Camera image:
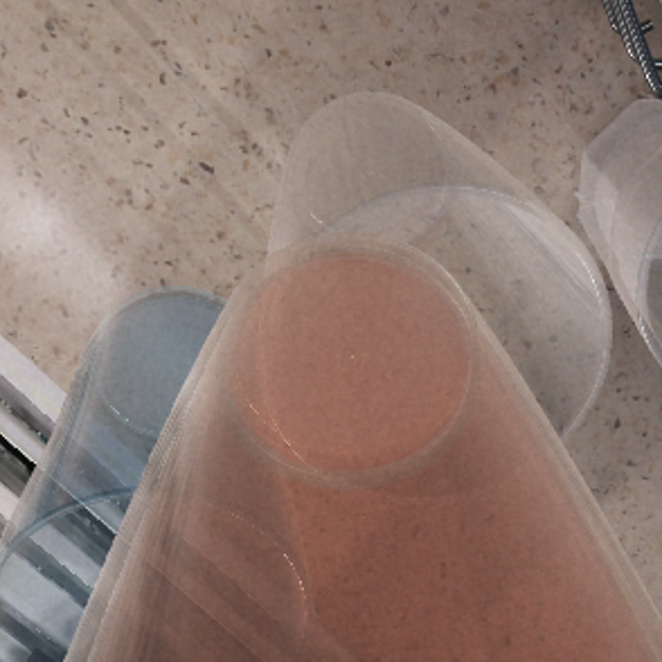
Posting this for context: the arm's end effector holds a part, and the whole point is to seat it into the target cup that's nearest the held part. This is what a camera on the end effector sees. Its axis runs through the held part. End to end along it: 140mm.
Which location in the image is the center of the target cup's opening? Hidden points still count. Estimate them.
[439, 355]
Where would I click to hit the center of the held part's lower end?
[348, 352]
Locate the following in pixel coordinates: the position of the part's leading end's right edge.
[475, 318]
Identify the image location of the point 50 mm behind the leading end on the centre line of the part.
[355, 482]
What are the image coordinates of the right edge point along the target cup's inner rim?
[601, 306]
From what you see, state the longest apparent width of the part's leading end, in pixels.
263 px
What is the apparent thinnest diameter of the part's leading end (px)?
233 px
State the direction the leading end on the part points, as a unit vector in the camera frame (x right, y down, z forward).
[-0.07, -0.38, 0.92]
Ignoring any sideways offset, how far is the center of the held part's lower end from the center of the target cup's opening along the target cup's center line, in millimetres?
4.6 mm
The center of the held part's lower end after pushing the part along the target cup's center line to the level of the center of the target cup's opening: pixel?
[346, 343]
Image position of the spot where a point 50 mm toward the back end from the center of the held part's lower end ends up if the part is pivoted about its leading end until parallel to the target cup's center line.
[375, 482]
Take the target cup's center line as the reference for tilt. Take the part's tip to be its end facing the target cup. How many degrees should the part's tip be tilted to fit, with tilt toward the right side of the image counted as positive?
-4°
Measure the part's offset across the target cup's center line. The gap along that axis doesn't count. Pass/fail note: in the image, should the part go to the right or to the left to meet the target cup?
To the right
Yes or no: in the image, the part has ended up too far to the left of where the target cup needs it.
Yes
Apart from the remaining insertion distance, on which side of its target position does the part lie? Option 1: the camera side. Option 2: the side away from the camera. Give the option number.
1
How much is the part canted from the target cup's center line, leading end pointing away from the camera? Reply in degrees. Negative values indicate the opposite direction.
1
